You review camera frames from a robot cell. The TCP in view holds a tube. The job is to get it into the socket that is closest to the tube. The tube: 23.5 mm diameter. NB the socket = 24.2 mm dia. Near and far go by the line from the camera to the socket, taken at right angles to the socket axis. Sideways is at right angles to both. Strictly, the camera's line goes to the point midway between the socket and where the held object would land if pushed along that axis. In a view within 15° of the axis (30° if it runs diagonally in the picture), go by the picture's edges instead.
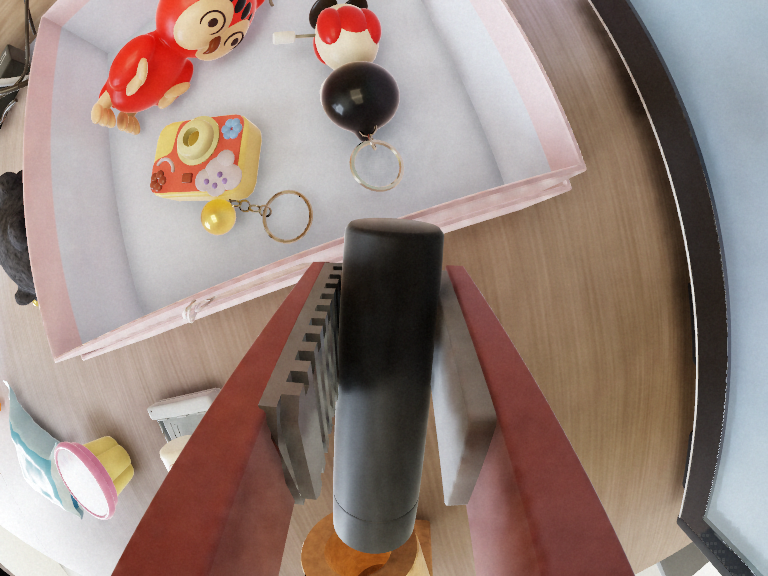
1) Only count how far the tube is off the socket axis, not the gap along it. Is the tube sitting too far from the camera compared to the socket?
No
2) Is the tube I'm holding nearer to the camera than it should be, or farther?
It's nearer than it should be.
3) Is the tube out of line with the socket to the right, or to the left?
right
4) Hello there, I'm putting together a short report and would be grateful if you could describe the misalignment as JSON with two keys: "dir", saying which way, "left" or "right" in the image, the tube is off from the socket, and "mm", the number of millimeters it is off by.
{"dir": "right", "mm": 9}
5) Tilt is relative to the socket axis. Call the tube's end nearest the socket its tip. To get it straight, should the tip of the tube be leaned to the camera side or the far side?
Lean it 7° to the camera side.
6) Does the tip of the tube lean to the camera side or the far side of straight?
It leans to the far side, by 7°.
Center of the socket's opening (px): (357, 548)
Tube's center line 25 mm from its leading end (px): (377, 470)
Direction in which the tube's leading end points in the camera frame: [-0.06, 0.94, 0.33]
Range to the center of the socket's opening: 13.2 cm
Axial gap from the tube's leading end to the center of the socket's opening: 23 mm
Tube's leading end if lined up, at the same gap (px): (338, 515)
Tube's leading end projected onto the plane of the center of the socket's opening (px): (388, 554)
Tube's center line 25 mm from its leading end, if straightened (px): (351, 470)
